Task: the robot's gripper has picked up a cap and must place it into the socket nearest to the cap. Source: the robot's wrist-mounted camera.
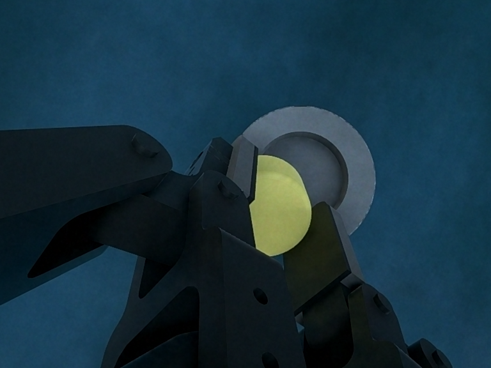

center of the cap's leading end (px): (261, 196)
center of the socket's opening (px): (300, 177)
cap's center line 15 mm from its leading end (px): (263, 214)
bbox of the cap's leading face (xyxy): [219, 155, 304, 233]
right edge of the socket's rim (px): (348, 177)
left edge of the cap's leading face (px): (219, 196)
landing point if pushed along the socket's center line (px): (261, 197)

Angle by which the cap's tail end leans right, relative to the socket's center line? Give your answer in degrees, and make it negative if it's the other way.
+2

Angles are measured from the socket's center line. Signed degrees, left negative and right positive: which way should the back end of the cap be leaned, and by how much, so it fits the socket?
-2°

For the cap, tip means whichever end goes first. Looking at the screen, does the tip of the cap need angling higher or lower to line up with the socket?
Lower

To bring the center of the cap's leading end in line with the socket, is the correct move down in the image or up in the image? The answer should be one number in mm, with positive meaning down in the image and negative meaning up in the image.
-7.6

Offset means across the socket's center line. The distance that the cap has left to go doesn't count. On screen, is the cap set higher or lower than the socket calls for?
lower
